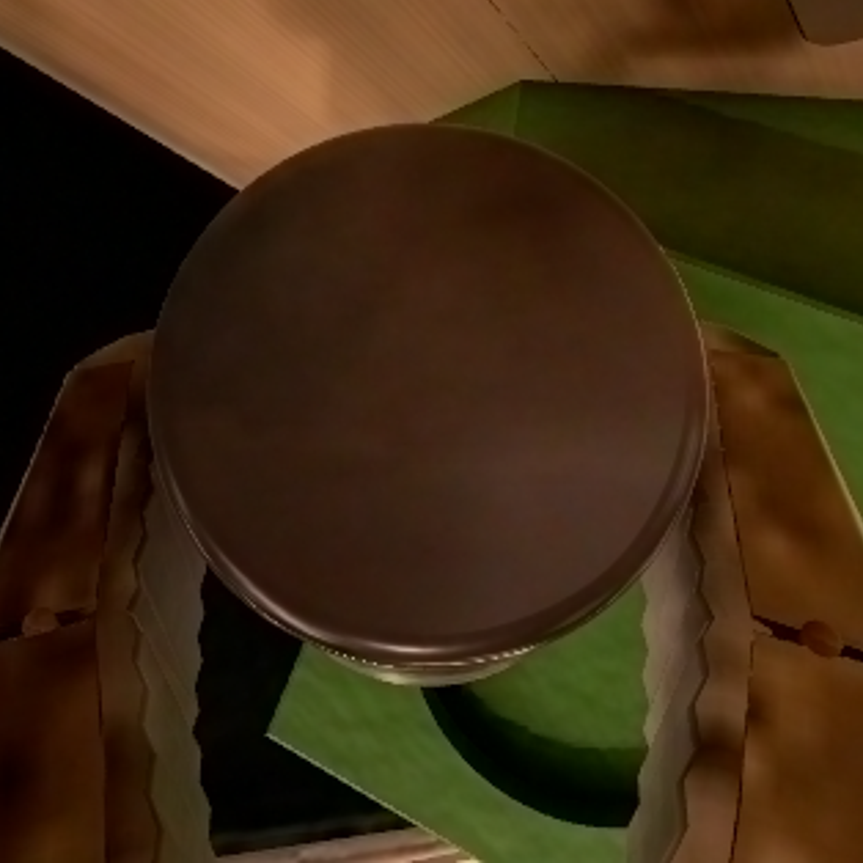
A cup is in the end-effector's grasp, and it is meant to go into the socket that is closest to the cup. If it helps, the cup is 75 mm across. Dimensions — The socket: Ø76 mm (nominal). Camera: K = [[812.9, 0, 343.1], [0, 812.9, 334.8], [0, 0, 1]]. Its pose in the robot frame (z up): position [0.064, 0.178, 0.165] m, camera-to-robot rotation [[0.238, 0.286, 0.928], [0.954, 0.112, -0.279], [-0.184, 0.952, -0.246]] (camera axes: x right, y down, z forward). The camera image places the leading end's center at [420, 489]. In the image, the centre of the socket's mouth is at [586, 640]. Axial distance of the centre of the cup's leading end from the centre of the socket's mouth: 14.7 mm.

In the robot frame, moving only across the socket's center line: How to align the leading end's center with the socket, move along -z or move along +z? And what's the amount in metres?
+z, 0.027 m
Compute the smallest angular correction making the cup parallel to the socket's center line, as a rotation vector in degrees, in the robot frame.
[2, 14, 8]
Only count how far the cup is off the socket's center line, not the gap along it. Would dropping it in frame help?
Yes
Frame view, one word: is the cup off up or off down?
up
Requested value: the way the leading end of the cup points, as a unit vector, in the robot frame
[0.99, -0.15, 0.02]
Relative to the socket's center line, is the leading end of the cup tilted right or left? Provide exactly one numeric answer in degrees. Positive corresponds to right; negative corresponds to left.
-10
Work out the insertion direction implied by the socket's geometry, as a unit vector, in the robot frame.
[0.97, 0.00, -0.23]
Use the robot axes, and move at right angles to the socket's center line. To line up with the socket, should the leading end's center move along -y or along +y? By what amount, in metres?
+y, 0.036 m
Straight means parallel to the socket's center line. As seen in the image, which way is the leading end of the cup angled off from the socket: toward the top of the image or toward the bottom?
bottom
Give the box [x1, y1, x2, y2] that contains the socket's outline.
[409, 460, 786, 828]
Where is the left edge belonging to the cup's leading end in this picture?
[242, 480]
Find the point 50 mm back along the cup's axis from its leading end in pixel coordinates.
[418, 454]
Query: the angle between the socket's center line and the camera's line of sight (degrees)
16 deg
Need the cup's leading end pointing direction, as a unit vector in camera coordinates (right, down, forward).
[0.09, 0.28, 0.95]
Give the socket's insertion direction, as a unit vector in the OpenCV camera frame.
[0.27, 0.06, 0.96]
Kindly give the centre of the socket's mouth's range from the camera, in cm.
19.0 cm
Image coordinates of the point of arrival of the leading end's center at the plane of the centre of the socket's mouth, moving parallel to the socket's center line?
[432, 481]
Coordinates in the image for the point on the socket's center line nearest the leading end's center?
[587, 663]
